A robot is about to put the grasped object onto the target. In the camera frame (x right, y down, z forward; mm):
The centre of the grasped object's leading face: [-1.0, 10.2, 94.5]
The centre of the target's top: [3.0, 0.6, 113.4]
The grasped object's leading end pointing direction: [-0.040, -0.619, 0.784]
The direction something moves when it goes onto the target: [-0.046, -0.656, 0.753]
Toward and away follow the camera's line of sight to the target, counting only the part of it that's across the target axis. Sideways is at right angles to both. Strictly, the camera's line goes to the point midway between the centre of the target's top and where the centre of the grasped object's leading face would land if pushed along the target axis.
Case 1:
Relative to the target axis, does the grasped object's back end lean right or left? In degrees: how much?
0°
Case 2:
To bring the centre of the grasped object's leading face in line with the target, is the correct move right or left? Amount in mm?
Right, 4.6 mm
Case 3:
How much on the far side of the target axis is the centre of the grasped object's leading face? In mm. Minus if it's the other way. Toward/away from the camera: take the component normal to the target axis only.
-5.6
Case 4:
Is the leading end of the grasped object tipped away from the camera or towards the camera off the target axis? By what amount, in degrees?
Away, 3°
